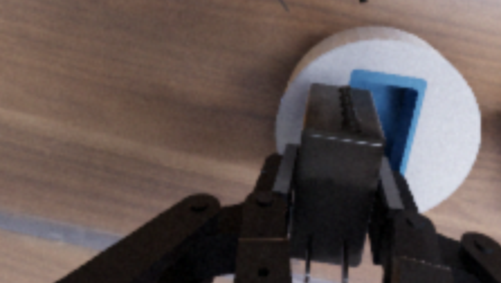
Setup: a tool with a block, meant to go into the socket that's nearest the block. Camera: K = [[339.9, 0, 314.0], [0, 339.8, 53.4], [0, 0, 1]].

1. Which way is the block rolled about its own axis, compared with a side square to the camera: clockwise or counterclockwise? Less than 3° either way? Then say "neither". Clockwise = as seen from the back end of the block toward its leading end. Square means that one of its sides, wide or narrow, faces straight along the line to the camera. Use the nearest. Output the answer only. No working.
Clockwise

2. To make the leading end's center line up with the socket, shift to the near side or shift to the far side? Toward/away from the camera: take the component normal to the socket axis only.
Far side
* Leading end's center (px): [332, 138]
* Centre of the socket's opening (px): [376, 138]
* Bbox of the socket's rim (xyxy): [336, 79, 419, 192]
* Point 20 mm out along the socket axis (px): [381, 162]
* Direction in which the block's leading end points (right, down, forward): [0.05, -0.29, 0.96]
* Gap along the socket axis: 4.5 mm
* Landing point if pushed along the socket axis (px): [333, 133]
